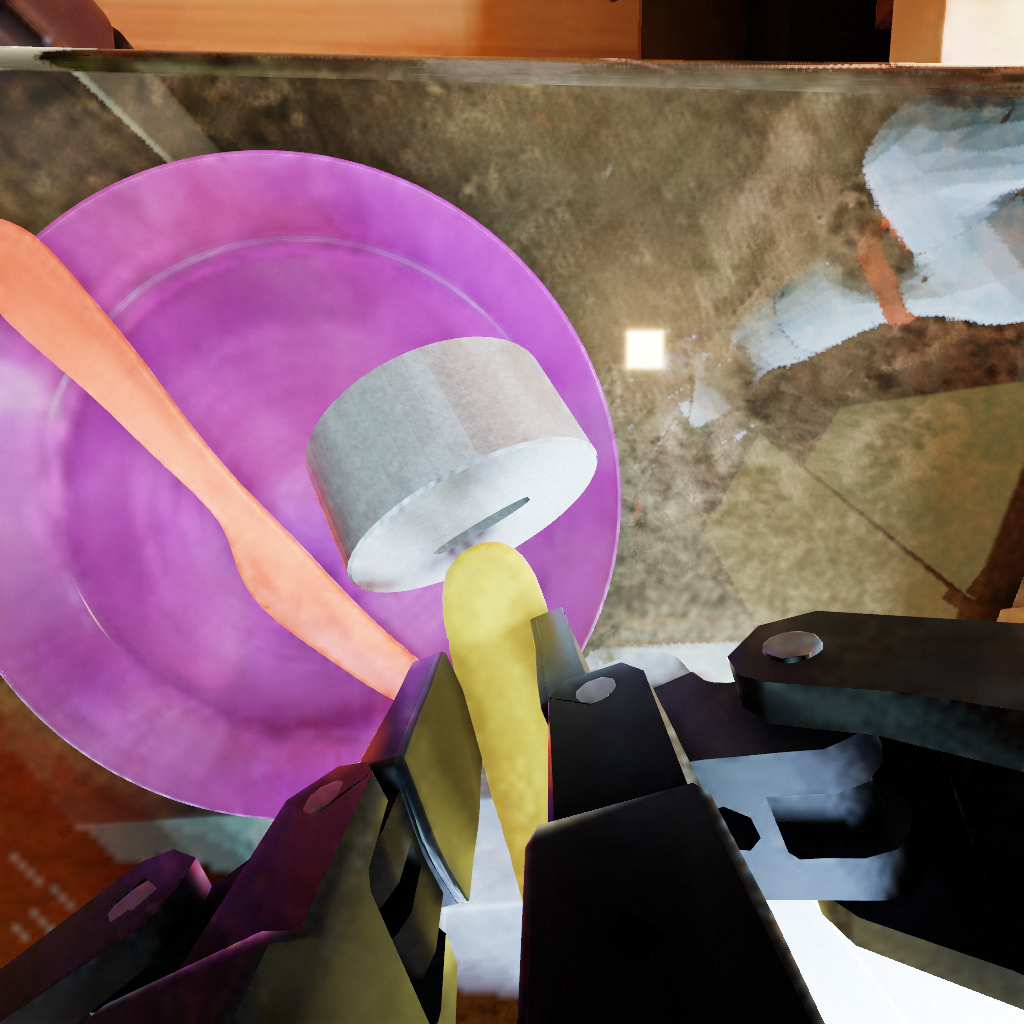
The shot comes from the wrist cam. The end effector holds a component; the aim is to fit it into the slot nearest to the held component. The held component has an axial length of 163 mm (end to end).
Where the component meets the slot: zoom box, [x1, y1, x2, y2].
[320, 430, 710, 820]
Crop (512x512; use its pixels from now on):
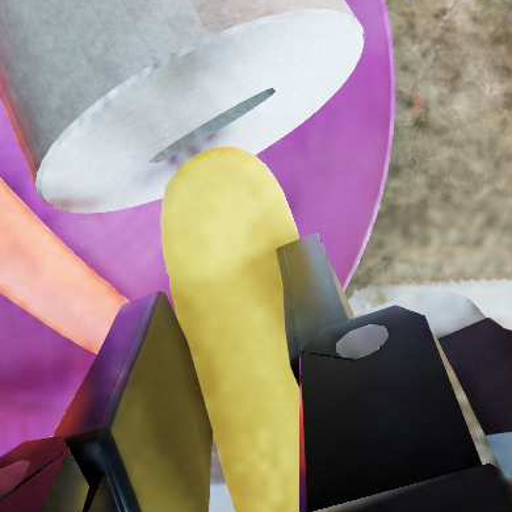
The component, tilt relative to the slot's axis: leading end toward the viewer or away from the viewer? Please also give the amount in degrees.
1° away
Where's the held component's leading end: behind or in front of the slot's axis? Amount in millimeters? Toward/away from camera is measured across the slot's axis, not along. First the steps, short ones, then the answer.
Leading end at (204, 151), slot at (212, 126)
Gap along the axis ≈ 1.3 mm
Pushed straight in, it lands at (201, 144)
Its miss has a component of 11.1 px away from the viewer
Scale that way ≈ 1.94 px/mm
Offset = 11.1 / 1.94 = 5.7 mm
So: 5.7 mm behind
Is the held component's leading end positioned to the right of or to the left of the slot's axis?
Left
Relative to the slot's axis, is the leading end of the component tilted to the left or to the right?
Right
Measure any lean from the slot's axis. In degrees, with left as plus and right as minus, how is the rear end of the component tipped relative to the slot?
+11°
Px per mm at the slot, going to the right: 6.1
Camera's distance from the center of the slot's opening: 10.4 cm
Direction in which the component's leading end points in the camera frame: [-0.29, -0.89, 0.36]
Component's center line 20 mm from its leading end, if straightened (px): (259, 256)
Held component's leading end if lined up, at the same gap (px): (216, 133)
